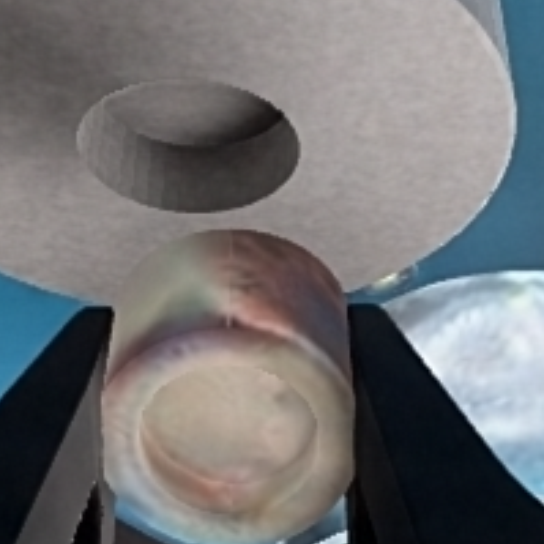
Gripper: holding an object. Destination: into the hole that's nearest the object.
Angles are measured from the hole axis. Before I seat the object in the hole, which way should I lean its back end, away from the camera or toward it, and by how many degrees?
Away from the camera, by 23.3 degrees.
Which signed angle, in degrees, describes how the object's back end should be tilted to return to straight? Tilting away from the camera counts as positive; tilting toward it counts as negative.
+23.3°
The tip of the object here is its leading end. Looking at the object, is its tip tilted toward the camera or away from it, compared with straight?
away
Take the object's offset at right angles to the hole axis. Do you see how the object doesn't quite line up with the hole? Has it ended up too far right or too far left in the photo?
It's ended up too far right.
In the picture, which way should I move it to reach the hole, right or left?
left
